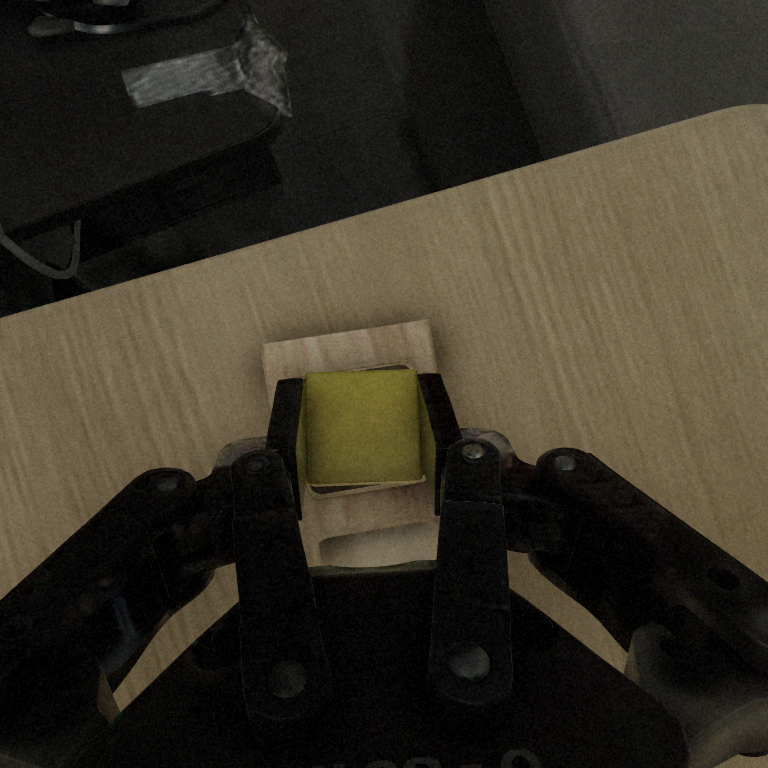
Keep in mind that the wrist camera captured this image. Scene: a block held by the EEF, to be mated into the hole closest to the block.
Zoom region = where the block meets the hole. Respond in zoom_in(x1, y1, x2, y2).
zoom_in(230, 350, 460, 580)
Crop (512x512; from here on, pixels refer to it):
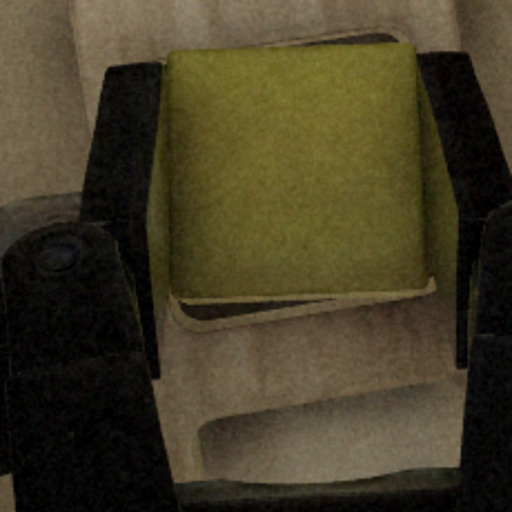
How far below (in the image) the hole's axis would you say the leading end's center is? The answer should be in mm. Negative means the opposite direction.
0.4
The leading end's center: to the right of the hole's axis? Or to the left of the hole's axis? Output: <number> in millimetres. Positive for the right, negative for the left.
0.5
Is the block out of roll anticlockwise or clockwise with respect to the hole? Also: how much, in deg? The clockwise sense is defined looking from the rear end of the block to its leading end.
7 degrees clockwise
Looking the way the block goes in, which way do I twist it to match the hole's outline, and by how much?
Counterclockwise, 7°
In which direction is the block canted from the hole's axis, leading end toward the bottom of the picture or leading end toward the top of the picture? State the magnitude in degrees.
9 degrees down
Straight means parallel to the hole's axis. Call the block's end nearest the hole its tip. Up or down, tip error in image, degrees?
Down 9°
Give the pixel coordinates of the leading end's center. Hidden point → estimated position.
[296, 184]
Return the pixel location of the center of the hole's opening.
[291, 178]
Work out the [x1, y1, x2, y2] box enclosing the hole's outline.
[129, 21, 452, 338]
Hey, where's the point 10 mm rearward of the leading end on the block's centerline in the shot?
[296, 174]
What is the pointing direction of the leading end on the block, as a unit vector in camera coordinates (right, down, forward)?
[-0.03, 0.20, 0.98]
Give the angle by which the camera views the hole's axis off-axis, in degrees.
2
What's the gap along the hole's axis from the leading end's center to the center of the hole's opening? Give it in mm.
Can't tell exactly from nearly end-on: probably 7 to 28 mm. A look from the side would settle it.
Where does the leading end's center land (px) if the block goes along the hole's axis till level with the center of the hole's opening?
[295, 181]
